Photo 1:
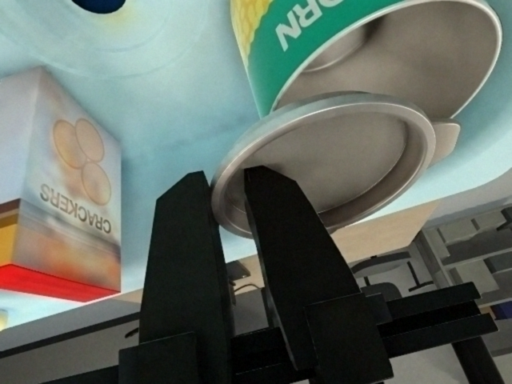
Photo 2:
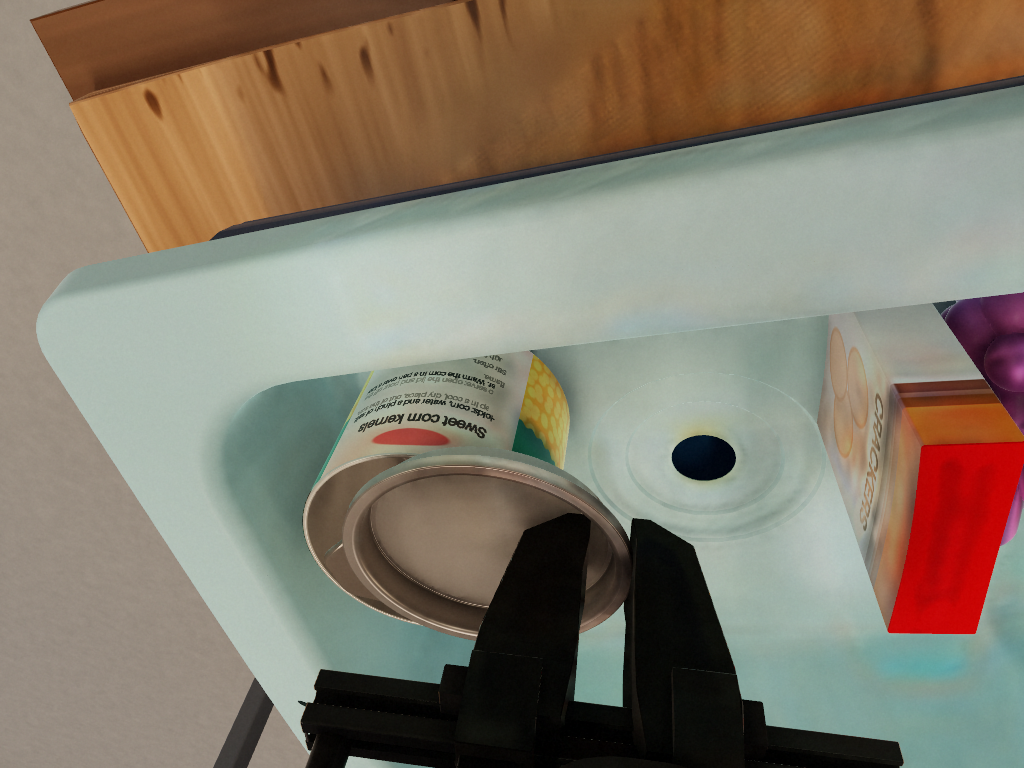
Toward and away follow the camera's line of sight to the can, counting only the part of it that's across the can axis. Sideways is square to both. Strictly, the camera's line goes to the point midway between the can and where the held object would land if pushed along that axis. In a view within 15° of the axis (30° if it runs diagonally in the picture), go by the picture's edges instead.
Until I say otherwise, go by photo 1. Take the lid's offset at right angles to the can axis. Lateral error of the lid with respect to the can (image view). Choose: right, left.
Left
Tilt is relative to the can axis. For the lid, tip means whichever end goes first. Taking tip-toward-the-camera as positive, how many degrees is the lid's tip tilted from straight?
-5 degrees
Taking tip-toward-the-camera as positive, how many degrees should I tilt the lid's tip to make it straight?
5 degrees
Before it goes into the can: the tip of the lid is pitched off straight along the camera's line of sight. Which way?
Away from the lens
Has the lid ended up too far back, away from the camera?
Yes
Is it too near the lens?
No
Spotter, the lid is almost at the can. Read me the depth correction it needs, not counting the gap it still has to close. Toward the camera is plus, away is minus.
+5 mm
